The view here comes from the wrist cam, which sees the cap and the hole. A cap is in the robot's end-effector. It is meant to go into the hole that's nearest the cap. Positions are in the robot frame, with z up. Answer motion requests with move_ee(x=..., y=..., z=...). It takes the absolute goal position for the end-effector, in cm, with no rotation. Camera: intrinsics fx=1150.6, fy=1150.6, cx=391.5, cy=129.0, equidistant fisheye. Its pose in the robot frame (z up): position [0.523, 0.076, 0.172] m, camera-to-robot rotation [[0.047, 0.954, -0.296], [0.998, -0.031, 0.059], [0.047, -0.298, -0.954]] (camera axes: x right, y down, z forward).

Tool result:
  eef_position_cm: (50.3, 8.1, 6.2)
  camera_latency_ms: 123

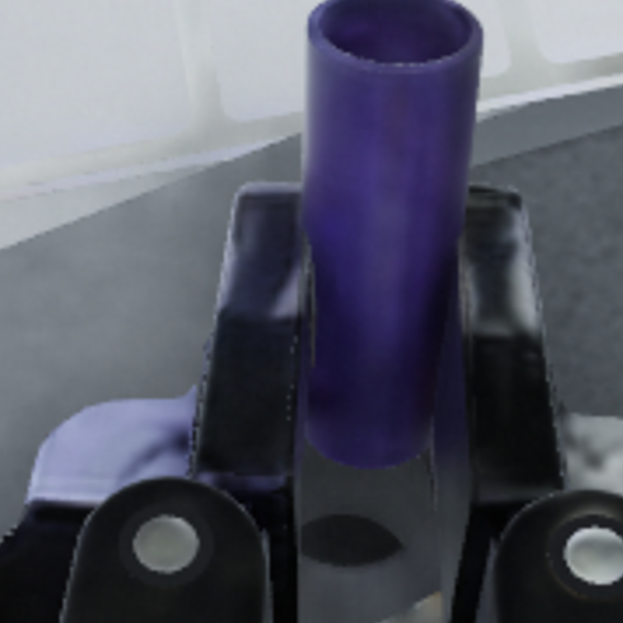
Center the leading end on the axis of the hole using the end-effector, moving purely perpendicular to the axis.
move_ee(x=50.9, y=7.9, z=6.5)
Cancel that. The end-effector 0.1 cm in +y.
move_ee(x=50.3, y=8.2, z=6.2)
